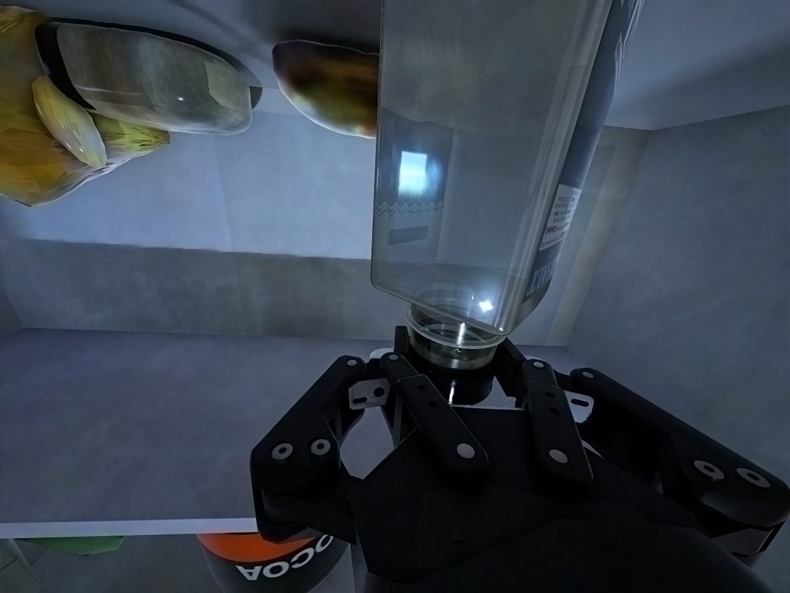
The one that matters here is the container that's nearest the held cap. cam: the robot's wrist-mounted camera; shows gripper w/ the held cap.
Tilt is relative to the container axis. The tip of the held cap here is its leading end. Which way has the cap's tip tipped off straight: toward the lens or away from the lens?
Away from the lens, by 5°.
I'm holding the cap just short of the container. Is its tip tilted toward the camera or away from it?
Away from the camera.
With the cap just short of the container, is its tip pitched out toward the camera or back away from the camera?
Back away from the camera
